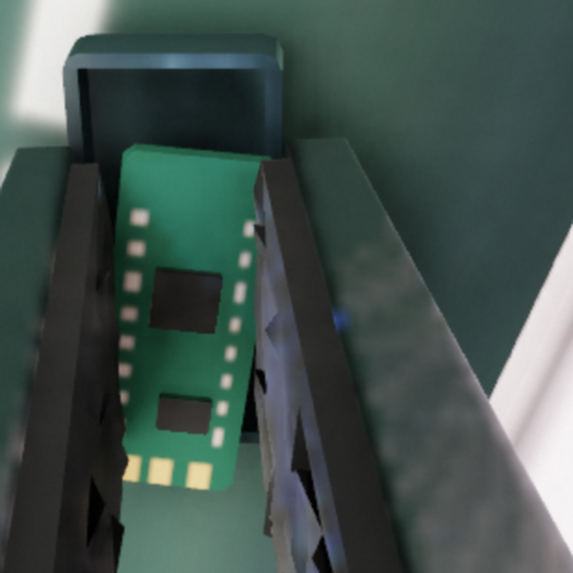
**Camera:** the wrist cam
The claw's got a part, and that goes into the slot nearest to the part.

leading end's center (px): (180, 322)
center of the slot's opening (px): (178, 260)
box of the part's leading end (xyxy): [92, 141, 282, 481]
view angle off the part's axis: 35 degrees
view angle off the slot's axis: 34 degrees
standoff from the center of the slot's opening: 1.3 mm
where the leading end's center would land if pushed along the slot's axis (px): (182, 311)
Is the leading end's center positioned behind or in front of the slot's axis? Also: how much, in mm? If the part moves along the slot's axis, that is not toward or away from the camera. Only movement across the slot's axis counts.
behind, 4.4 mm
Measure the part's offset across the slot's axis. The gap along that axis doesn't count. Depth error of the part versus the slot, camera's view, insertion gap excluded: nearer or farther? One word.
farther
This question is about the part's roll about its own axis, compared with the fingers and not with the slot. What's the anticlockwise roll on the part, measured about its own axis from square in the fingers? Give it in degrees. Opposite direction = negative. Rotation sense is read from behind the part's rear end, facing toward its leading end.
-8
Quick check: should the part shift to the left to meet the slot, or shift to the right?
It should shift to the left.
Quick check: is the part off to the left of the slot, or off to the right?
It's off to the right.
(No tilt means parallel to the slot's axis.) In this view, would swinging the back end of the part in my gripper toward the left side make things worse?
No
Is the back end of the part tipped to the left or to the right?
right
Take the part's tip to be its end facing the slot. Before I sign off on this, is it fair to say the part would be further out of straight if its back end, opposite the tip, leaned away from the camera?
No
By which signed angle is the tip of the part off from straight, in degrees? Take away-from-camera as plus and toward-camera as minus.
+3°
